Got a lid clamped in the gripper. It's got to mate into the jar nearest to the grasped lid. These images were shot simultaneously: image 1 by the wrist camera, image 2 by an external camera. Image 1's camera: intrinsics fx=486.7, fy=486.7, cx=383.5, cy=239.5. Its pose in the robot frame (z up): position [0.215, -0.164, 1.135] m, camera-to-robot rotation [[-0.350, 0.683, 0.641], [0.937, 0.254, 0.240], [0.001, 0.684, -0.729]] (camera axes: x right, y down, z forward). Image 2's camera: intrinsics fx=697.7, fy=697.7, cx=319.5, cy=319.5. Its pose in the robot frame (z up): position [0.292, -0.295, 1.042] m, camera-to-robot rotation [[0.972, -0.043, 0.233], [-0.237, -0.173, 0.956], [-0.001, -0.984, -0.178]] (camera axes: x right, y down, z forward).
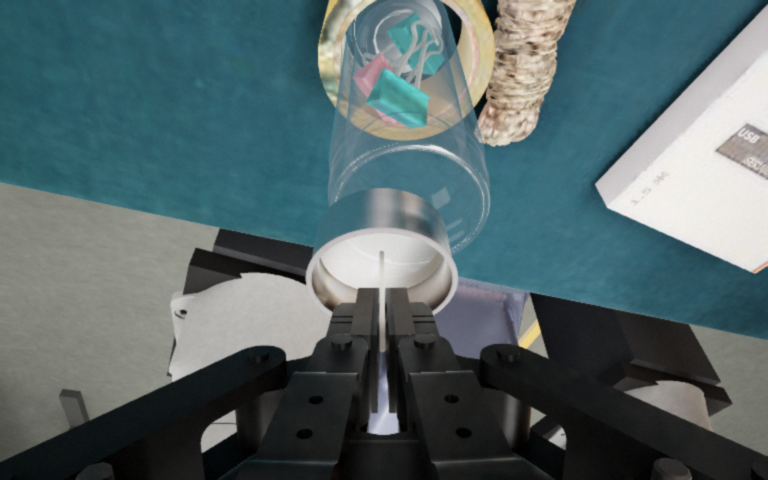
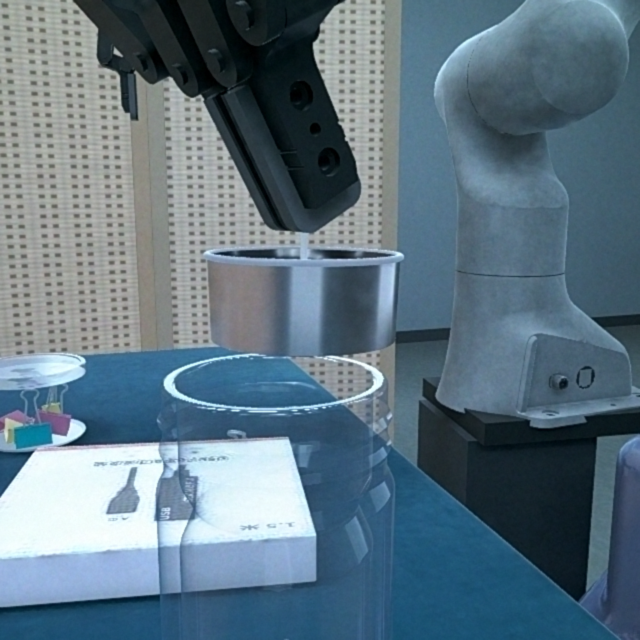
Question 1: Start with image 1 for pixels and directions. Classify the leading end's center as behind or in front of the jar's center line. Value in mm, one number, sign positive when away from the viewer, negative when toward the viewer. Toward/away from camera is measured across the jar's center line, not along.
2
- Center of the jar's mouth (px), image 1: [409, 211]
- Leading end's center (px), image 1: [381, 239]
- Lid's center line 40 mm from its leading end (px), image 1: [382, 330]
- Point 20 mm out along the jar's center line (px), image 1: [411, 248]
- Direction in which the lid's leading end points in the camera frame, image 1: [-0.01, -0.70, 0.72]
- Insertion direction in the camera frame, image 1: [0.00, -0.68, 0.73]
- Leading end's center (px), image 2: [303, 337]
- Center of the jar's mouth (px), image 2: [275, 377]
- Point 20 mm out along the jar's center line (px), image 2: [274, 304]
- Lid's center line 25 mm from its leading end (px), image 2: [304, 240]
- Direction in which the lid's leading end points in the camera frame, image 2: [-0.01, 0.99, 0.16]
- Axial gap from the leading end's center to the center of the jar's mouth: 13 mm
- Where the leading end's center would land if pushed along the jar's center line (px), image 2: [303, 384]
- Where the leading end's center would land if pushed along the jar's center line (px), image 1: [381, 216]
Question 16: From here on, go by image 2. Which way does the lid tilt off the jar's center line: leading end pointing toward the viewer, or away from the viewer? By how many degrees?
Toward, 0.9 deg
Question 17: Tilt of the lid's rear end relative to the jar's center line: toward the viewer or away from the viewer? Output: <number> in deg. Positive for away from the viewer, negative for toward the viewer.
0.9
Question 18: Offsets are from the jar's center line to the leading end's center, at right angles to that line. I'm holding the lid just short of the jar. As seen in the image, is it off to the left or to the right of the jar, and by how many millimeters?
To the right, 8 mm
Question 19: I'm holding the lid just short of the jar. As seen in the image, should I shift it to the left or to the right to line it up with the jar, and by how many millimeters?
To the left, 8 mm
